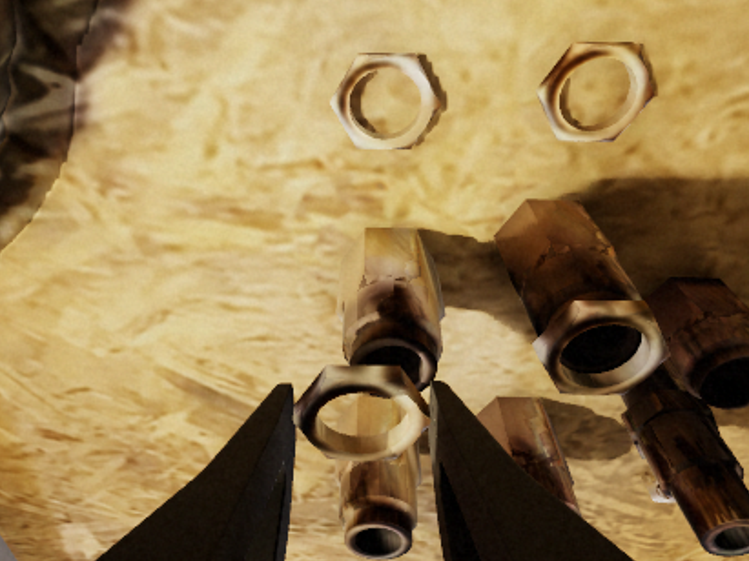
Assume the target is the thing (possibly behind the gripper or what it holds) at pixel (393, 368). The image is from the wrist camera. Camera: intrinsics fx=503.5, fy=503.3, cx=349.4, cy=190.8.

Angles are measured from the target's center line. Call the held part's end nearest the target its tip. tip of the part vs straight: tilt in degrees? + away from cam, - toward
-2°
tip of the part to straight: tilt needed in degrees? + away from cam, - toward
+2°
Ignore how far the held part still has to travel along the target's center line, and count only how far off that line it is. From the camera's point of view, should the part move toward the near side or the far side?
Toward the far side.
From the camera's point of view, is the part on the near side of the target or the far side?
The near side.
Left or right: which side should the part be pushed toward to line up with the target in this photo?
right
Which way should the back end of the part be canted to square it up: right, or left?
It should be canted left.
